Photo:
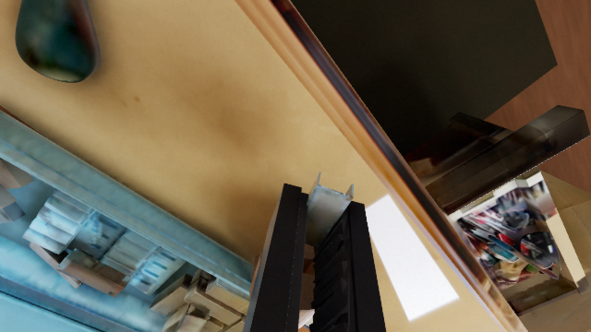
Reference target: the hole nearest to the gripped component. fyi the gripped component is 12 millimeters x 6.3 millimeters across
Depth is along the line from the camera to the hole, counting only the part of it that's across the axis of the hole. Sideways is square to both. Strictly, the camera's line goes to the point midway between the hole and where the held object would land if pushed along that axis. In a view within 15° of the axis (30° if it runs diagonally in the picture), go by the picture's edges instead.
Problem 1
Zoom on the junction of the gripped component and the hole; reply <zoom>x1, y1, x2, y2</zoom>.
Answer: <zoom>220, 190, 360, 330</zoom>
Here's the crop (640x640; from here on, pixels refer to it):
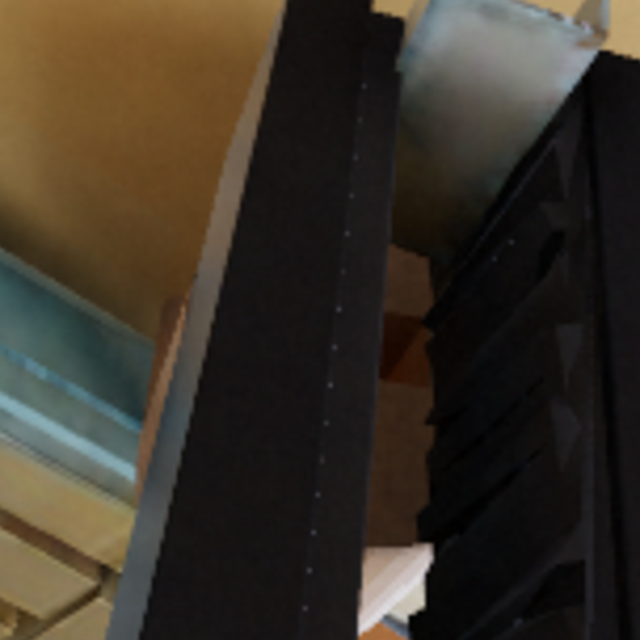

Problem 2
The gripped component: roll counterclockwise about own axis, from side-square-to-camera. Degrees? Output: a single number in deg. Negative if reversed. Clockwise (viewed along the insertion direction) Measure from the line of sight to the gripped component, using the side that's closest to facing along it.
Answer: 15.6

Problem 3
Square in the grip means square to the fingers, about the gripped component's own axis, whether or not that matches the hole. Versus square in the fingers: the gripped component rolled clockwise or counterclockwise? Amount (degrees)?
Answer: Clockwise, 7.0 degrees

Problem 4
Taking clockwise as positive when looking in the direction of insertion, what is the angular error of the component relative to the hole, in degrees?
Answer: 9.9°

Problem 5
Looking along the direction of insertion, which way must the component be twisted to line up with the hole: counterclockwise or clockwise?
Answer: counterclockwise

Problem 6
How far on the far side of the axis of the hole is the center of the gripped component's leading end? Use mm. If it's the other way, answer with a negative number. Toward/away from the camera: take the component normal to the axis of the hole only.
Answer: 1.5

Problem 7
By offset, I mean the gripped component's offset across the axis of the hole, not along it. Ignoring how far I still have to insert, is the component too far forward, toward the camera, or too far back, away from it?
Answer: It's too far back.

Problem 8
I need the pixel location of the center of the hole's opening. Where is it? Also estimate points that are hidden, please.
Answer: (367, 342)

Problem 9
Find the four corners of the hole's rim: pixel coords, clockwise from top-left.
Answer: (308, 298), (428, 318), (429, 388), (303, 367)

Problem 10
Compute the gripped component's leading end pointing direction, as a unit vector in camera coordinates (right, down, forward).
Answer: [-0.26, 0.70, 0.66]

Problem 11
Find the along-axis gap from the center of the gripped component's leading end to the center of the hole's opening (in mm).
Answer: 18.7 mm

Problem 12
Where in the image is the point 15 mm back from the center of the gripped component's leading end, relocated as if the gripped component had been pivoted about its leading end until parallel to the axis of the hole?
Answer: (442, 117)

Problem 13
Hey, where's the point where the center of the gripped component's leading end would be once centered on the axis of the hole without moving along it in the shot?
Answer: (424, 251)

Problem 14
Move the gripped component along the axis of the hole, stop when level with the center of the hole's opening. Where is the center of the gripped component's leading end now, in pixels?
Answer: (338, 305)

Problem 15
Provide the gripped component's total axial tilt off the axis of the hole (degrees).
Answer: 0.9 degrees
